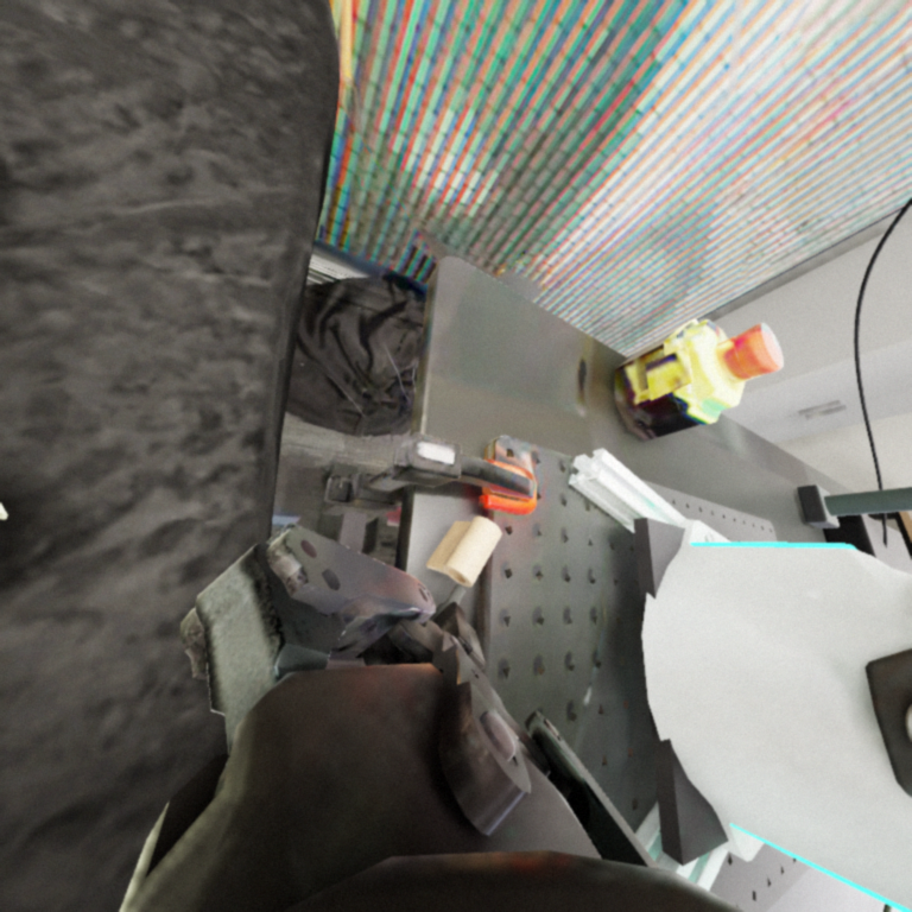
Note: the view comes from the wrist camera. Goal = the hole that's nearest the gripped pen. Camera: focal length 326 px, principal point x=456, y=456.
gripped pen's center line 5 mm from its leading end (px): x=455, y=596
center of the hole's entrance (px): x=457, y=576
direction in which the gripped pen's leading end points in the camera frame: [0.50, -0.61, 0.61]
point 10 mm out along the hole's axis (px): x=446, y=593
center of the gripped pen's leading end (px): x=460, y=588
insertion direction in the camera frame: [0.53, -0.67, 0.53]

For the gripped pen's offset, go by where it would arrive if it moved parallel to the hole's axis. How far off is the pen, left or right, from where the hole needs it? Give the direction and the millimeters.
4.4 mm right

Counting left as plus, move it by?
4.4 mm
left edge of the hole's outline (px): x=448, y=570
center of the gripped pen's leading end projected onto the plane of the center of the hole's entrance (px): x=463, y=582
